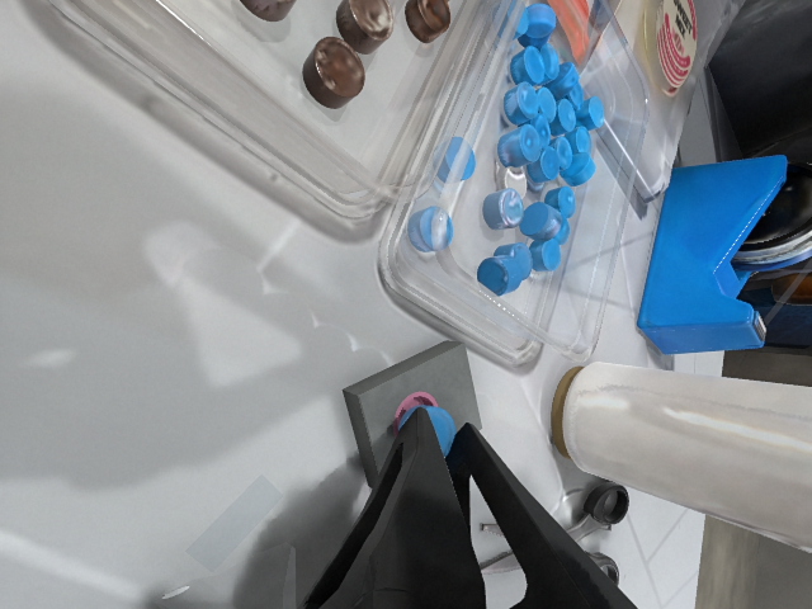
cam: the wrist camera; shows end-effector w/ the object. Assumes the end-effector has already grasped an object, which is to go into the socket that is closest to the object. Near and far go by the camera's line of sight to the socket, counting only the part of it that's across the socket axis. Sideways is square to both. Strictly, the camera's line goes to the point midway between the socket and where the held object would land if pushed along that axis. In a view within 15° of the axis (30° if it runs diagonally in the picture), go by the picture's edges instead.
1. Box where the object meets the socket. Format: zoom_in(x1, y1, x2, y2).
zoom_in(350, 350, 480, 480)
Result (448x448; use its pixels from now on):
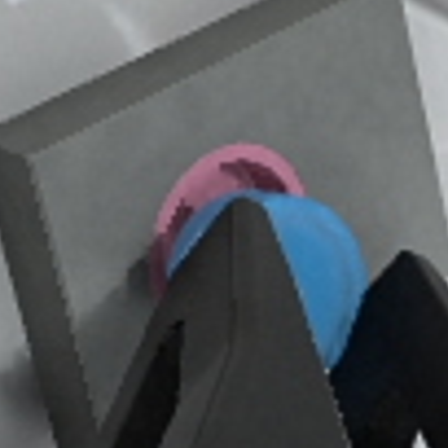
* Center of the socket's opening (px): [232, 246]
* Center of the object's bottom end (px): [241, 275]
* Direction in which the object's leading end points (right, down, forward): [-0.39, 0.16, 0.91]
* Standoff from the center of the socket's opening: 3 mm
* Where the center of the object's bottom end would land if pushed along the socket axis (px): [225, 268]
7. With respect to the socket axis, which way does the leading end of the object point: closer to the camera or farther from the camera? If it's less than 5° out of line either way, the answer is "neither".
Farther
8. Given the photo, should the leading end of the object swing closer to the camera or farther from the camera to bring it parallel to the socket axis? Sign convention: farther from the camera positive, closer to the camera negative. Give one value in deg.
-16.1
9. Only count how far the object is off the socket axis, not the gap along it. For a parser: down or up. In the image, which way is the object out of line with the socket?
down
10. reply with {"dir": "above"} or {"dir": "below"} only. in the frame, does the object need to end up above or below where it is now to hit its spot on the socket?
{"dir": "above"}
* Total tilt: 16.2°
